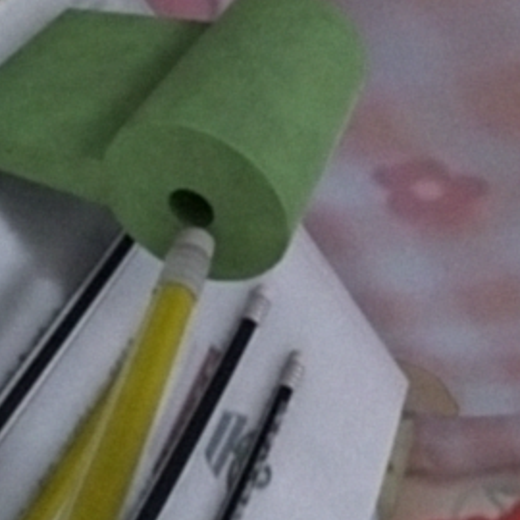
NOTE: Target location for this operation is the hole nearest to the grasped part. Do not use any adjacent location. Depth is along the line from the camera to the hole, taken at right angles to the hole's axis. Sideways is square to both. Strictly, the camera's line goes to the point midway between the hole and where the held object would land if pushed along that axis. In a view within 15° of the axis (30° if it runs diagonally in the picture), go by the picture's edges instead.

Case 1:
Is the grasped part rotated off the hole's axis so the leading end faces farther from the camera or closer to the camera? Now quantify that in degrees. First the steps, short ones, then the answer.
If it were straight, the grasped part would be seen about 51° from end-on
It's seen about 41° from end-on
Its rear end leans 51 - 41 = 10° closer to the camera, so its leading end points farther from the camera
Answer: farther, 10 degrees
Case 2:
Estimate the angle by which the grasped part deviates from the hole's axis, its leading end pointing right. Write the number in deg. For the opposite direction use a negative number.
-7
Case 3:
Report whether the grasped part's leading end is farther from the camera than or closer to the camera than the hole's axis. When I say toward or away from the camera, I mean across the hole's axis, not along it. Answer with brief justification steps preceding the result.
Leading end at (196,240), hole at (190,208)
Gap along the axis ≈ 1.2 mm
Pushed straight in, it lands at (199,235)
Its miss has a component of 18.4 px farther from the camera
Scale that way ≈ 3.72 px/mm
Offset = 18.4 / 3.72 = 4.9 mm
Answer: farther
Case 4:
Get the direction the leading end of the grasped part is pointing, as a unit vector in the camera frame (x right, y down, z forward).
[0.23, -0.50, 0.83]
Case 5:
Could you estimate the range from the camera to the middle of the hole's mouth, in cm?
12.3 cm
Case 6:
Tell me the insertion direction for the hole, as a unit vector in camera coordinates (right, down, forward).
[0.41, -0.57, 0.71]
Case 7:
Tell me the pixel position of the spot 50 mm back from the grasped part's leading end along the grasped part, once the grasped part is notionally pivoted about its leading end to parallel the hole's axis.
(44,479)
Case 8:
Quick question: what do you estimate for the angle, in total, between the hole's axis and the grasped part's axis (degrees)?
13 degrees
